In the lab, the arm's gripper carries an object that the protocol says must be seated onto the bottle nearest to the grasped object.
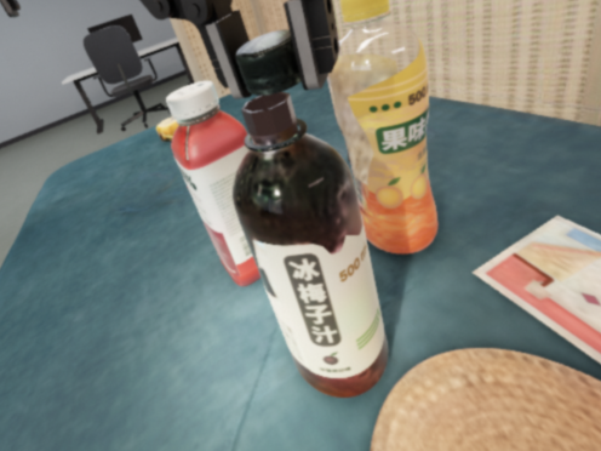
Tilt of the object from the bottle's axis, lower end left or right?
Right
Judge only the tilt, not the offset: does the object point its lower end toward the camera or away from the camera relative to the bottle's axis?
Away
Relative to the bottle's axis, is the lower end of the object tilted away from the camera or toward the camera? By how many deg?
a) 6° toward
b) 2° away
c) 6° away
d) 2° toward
c
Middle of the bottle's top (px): (265, 101)
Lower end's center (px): (277, 79)
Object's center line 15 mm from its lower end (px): (267, 49)
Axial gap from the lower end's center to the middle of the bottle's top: 8 mm
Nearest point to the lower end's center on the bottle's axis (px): (260, 85)
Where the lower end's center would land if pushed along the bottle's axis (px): (282, 96)
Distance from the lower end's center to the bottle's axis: 8 mm
